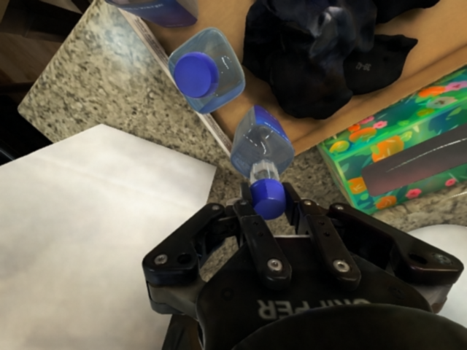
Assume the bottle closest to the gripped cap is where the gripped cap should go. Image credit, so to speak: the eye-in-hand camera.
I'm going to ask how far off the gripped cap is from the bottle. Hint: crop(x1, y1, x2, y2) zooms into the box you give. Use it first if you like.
crop(210, 130, 310, 230)
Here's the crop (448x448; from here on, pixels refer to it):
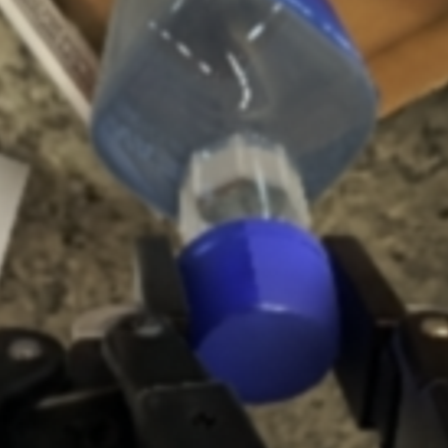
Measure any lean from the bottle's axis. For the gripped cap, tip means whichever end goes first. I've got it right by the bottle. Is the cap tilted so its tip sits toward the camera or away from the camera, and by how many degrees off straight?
Tip toward the camera, 8.6°
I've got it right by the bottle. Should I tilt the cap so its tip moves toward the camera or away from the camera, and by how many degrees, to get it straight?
Tip away from the camera, 8.6°
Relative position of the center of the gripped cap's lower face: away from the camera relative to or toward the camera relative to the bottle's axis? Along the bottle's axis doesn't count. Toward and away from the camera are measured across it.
Away
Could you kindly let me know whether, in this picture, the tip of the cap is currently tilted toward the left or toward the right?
The tip is tilted toward the left.
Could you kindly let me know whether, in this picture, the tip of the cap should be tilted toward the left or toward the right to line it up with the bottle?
The tip should be tilted toward the right.
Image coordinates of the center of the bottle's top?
(244, 227)
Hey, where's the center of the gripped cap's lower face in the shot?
(247, 277)
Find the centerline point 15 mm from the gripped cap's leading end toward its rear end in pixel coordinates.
(259, 332)
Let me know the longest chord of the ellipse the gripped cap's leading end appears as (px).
161
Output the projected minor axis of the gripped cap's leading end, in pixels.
115
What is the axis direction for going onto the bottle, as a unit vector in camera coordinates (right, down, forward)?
[0.09, -0.50, 0.86]
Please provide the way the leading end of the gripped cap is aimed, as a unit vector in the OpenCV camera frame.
[-0.01, -0.62, 0.79]
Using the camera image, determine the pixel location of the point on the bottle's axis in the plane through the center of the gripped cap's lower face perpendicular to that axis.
(246, 245)
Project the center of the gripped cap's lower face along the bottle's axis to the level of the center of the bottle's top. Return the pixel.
(245, 258)
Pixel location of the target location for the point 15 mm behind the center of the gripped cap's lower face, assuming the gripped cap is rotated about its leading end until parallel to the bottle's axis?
(252, 324)
